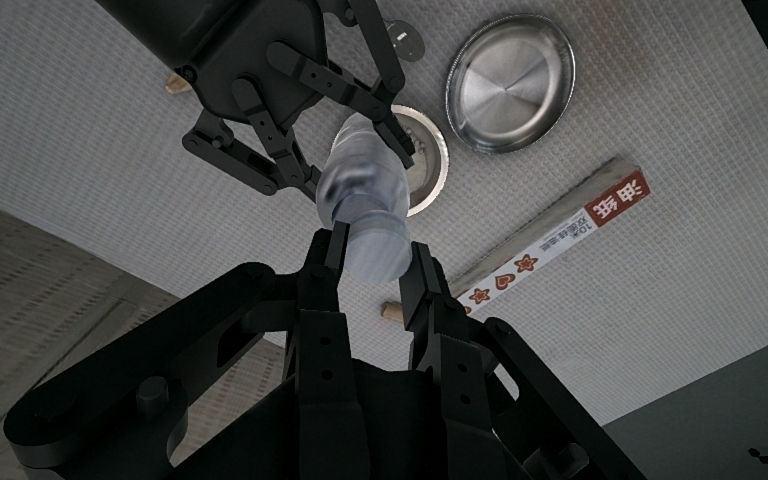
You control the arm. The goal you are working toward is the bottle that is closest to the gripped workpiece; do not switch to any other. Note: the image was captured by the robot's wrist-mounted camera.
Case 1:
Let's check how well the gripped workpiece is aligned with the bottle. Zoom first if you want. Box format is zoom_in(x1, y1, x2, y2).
zoom_in(290, 170, 440, 320)
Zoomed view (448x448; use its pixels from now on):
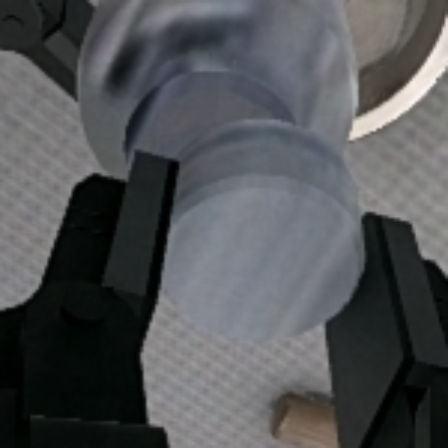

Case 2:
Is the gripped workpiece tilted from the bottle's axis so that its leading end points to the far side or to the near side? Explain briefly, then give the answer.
If it were straight, the gripped workpiece would be seen about 32° from end-on
It's seen about 36° from end-on
Its tail end leans 36 - 32 = 4° to the far side, so its leading end points to the near side
Final answer: Near side

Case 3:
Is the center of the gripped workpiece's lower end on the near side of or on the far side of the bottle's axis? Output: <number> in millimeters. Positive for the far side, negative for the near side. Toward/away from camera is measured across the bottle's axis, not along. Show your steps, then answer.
Leading end at (260, 202), bottle at (209, 192)
Gap along the axis ≈ 3.6 mm
Pushed straight on, it lands at (260, 191)
Its miss has a component of 3.5 px to the near side
Scale that way ≈ 5.23 px/mm
Offset = 3.5 / 5.23 = 0.7 mm
Final answer: -0.7
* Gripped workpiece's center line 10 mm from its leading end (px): (259, 241)
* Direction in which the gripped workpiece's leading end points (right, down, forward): [0.00, -0.59, 0.81]
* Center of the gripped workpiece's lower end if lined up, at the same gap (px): (208, 203)
